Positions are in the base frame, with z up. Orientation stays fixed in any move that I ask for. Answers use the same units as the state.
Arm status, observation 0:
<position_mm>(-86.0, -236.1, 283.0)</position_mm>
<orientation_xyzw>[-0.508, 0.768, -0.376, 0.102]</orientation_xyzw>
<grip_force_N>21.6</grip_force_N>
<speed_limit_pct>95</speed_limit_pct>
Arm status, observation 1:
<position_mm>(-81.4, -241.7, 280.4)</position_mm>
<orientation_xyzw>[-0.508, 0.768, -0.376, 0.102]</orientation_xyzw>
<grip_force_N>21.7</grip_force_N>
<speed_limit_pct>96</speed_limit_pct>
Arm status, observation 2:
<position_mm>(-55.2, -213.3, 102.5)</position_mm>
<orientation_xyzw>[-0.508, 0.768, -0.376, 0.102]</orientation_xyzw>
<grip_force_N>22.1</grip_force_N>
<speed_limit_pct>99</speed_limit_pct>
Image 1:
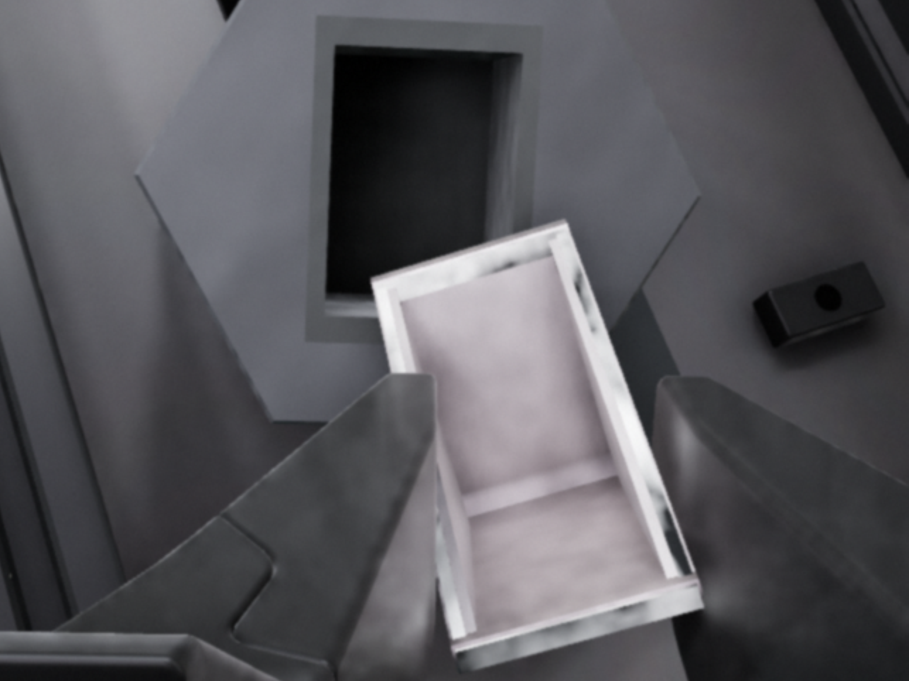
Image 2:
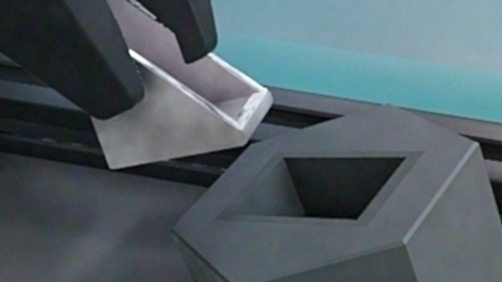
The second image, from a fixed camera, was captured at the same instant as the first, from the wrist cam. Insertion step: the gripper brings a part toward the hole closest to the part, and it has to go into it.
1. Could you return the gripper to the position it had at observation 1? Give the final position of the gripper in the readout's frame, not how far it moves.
(-81.4, -241.7, 280.4)
